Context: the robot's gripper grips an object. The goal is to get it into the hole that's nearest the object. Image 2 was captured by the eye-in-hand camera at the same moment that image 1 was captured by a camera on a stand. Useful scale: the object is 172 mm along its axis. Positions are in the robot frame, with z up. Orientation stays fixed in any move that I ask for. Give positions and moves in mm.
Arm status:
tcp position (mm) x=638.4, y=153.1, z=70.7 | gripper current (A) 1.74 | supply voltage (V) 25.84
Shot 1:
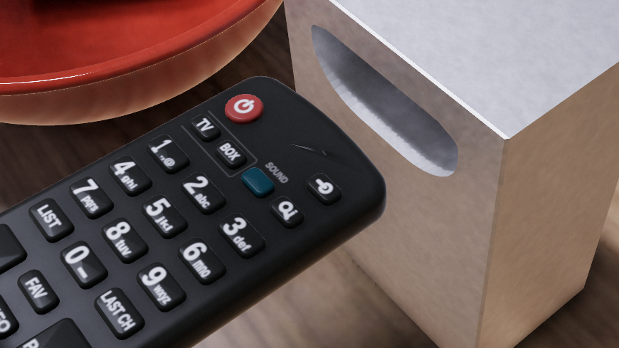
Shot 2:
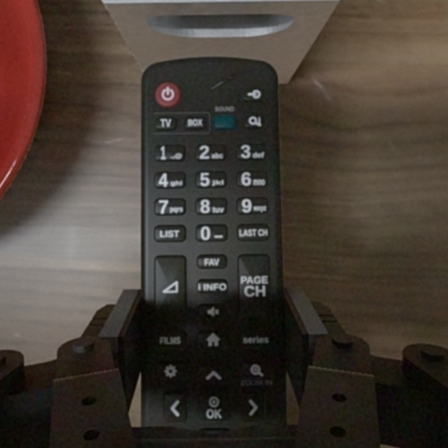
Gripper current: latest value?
1.74 A
